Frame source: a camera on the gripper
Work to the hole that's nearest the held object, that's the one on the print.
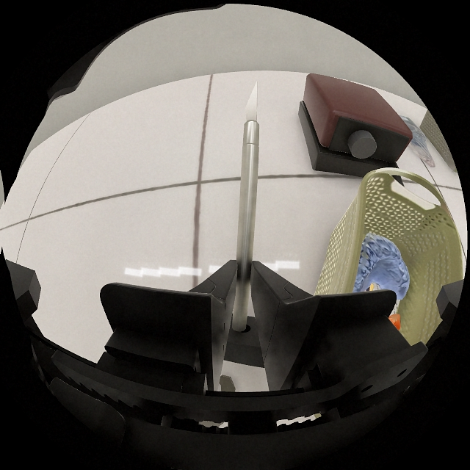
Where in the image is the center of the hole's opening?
[243, 328]
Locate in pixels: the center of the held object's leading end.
[238, 328]
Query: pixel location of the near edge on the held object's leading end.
[238, 332]
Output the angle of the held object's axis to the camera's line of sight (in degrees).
52.5°
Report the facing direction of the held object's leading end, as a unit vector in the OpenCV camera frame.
[-0.05, 0.98, 0.16]
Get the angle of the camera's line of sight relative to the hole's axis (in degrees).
53.9°
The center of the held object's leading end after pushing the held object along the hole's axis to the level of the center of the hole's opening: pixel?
[238, 329]
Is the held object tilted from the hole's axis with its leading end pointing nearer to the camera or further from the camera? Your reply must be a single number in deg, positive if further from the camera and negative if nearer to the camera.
+1.3
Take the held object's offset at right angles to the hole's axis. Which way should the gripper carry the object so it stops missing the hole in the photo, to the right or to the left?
It should carry it to the right.
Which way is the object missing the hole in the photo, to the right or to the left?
It's missing it to the left.
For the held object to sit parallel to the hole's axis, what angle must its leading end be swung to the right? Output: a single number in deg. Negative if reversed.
-0.3
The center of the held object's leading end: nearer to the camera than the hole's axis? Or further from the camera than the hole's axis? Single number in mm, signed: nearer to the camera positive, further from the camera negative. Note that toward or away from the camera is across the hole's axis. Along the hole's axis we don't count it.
+2.7
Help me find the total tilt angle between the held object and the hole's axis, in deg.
1.3°
